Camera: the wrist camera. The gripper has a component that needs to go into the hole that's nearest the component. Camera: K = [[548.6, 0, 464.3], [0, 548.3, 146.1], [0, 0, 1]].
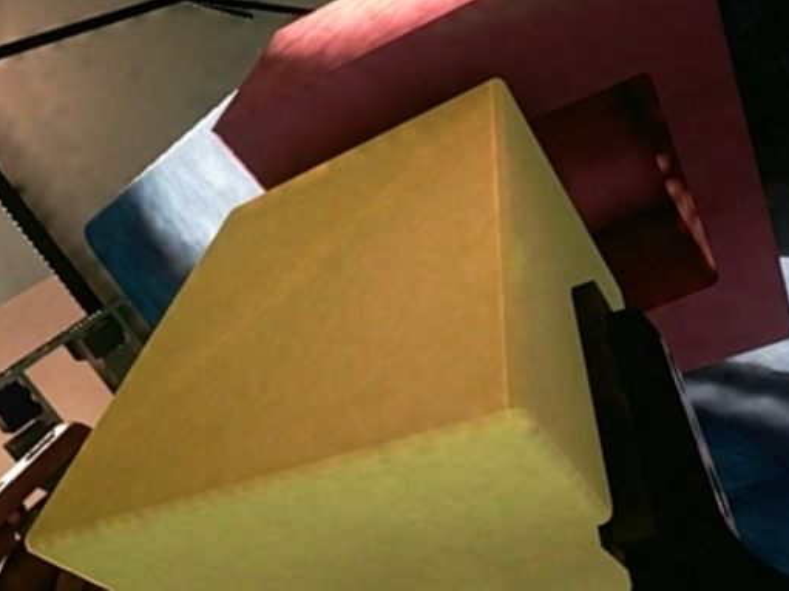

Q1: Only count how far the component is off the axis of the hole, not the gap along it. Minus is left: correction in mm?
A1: 29 mm
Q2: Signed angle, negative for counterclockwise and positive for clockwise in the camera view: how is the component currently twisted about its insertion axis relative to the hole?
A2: -2.3°
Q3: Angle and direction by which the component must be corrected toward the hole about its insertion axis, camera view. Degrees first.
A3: 2.3° clockwise
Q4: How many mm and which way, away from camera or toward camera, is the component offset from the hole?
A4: 5 mm toward the camera.
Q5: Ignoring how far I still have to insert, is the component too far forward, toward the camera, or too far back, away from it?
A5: It's too far forward.
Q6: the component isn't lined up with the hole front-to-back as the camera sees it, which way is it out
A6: forward, toward the camera
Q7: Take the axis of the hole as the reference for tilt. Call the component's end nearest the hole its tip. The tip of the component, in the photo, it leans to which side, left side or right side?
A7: right
